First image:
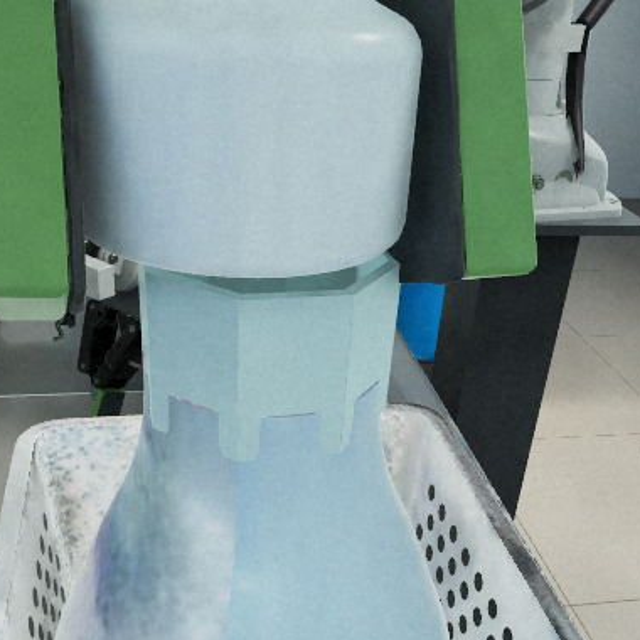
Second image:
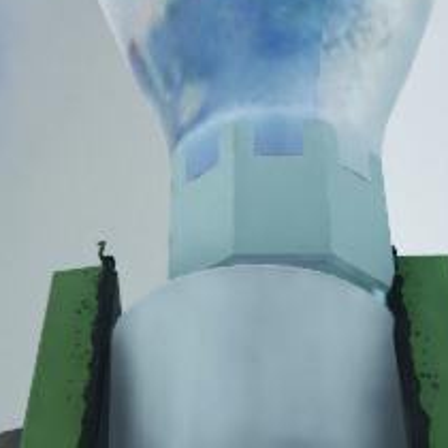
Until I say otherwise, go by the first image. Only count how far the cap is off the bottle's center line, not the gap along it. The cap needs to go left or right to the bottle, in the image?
Right
